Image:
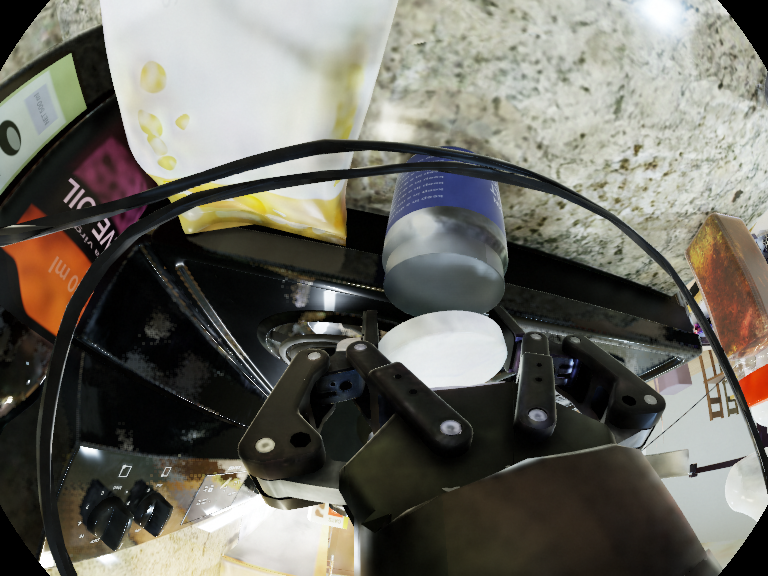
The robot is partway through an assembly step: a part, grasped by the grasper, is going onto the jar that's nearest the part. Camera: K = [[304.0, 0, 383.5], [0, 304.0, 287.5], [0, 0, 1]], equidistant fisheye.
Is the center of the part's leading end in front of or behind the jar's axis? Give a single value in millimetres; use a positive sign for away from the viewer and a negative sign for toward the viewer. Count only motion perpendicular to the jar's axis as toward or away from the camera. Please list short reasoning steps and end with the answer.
Leading end at (440, 352), jar at (444, 293)
Gap along the axis ≈ 20.6 mm
Pushed straight on, it lands at (442, 316)
Its miss has a component of 23.1 px away from the viewer
Scale that way ≈ 1.0 px/mm
Offset = 23.1 / 1.0 = 23.1 mm
Answer: +23.1

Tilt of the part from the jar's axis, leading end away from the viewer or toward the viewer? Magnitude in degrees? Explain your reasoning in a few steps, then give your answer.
Leading end at (440, 352)
10 mm back along its center line: (443, 369)
If it were straight, that would be at (438, 370)
The difference has a component of 1.1 px toward the viewer
At about 0.64 px/mm, that's 1.1 / 0.64 = 1.7 mm
Its rear end leans asin(1.7 / 10) = 10° that way, so its leading end points away from the viewer
Answer: 10 degrees away

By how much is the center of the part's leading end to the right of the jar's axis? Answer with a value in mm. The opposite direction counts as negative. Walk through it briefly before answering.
Leading end at (440, 352), jar at (444, 293)
Gap along the axis ≈ 20.6 mm
Pushed straight on, it lands at (442, 316)
Its miss has a component of 0.9 px to the left
Scale that way ≈ 1.97 px/mm
Offset = 0.9 / 1.97 = 0.5 mm
Answer: -0.5

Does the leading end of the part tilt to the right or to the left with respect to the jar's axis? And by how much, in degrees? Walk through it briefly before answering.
Leading end at (440, 352)
10 mm back along its center line: (443, 369)
If it were straight, that would be at (438, 370)
The difference has a component of 4.1 px to the right
At about 2.02 px/mm, that's 4.1 / 2.02 = 2.0 mm
Its rear end leans asin(2.0 / 10) = 12° that way, so its leading end points to the left
Answer: 12 degrees left

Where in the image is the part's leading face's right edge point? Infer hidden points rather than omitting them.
(501, 343)

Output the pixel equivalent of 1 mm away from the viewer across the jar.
1.1
